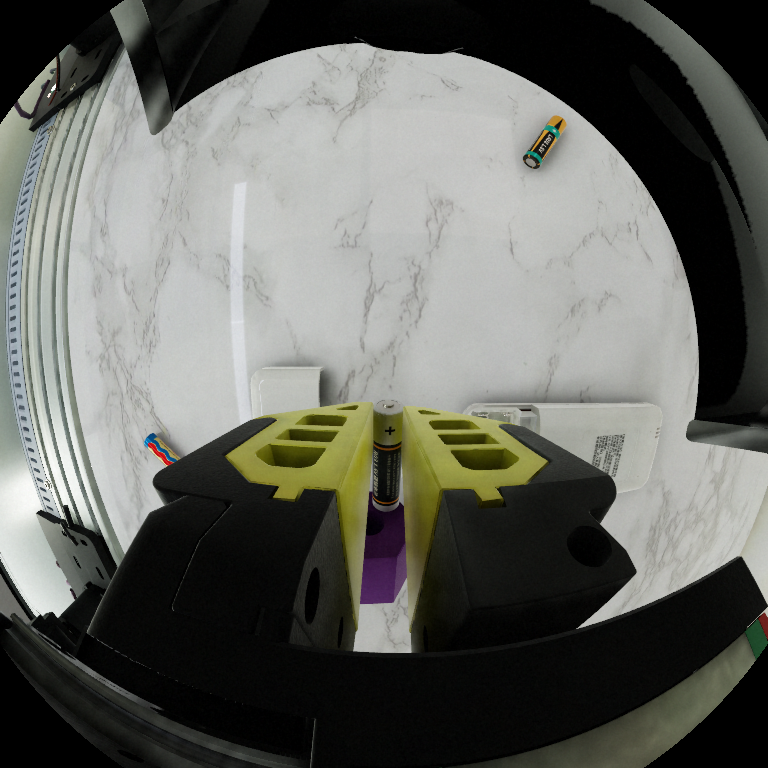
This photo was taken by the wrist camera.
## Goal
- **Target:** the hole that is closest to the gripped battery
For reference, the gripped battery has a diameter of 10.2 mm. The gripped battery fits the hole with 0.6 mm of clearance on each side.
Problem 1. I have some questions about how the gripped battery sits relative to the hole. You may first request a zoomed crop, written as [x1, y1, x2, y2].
[300, 400, 460, 560]
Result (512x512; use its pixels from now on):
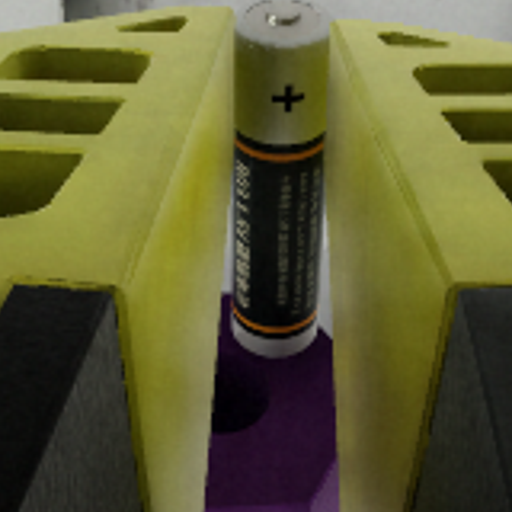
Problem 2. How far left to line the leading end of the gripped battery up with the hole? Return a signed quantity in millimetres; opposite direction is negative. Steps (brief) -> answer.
Leading end at (274, 329), hole at (221, 392)
Gap along the axis ≈ 0.8 mm
Pushed straight in, it lands at (274, 333)
Its miss has a component of 54.6 px right
Scale that way ≈ 8.51 px/mm
Offset = 54.6 / 8.51 = 6.4 mm
Final answer: 6.4
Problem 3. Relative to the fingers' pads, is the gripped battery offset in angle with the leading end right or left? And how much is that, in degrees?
0 degrees
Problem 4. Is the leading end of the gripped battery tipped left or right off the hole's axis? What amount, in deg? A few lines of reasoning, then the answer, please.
Leading end at (274, 329)
30 mm back along its center line: (280, 132)
If it were straight, that would be at (276, 149)
The difference has a component of 4.4 px right
At about 9.88 px/mm, that's 4.4 / 9.88 = 0.4 mm
Its tail end leans asin(0.4 / 30) = 1° that way, so its leading end points left
Final answer: Left, 1 degree
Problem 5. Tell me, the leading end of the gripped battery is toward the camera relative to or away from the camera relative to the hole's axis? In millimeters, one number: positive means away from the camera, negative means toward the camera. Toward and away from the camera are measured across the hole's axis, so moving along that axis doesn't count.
8.6
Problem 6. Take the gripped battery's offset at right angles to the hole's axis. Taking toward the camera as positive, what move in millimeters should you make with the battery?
8.6 mm
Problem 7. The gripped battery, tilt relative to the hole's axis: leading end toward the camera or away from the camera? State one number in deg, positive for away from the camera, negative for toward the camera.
-5
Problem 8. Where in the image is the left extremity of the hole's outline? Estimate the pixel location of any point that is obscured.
(171, 392)
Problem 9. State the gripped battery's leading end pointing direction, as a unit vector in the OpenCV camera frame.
[-0.02, 0.90, 0.44]
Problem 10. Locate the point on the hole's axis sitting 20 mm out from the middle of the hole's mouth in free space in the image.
(215, 284)
